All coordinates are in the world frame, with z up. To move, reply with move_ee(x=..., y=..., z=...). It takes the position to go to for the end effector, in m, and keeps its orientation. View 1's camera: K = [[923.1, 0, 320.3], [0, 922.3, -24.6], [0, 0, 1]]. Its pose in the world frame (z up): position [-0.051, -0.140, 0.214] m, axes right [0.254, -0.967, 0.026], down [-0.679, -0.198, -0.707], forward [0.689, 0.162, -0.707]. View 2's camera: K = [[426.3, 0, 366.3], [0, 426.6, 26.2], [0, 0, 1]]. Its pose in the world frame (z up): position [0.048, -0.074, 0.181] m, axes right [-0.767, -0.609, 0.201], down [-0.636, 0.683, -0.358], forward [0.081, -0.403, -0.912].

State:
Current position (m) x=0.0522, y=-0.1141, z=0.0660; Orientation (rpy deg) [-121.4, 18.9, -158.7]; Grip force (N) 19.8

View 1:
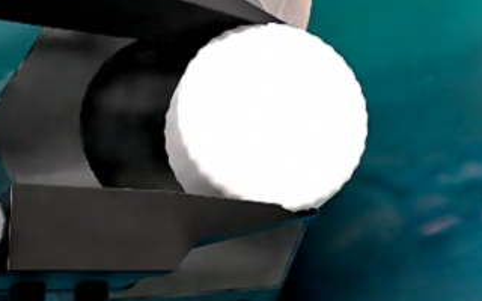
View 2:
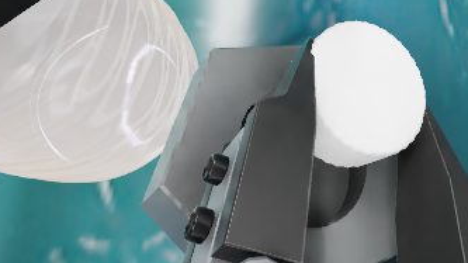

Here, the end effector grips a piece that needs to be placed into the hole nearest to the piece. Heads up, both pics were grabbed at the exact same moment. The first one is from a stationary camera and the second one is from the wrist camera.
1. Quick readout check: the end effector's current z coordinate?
0.0660 m
